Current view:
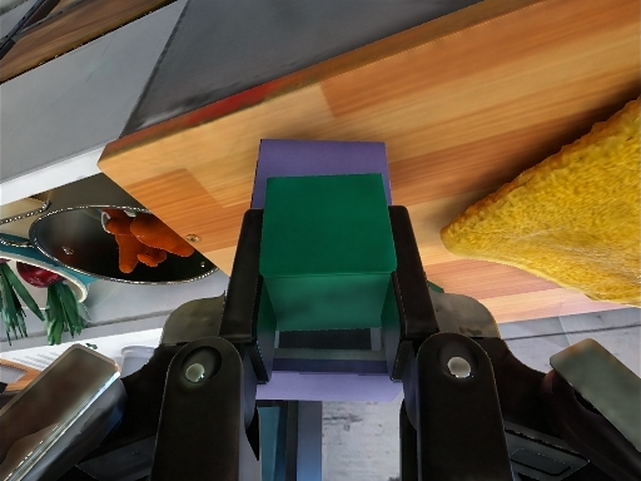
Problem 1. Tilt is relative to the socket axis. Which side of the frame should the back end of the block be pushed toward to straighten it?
Right

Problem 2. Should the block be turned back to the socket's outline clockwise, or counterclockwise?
clockwise

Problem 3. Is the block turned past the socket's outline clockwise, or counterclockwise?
counterclockwise

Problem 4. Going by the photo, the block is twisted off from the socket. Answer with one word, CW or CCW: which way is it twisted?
CCW

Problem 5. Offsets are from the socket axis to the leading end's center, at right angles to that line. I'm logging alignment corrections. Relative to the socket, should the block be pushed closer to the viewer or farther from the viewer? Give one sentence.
It should be pushed closer to the viewer.

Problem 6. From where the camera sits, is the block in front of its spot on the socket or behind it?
behind
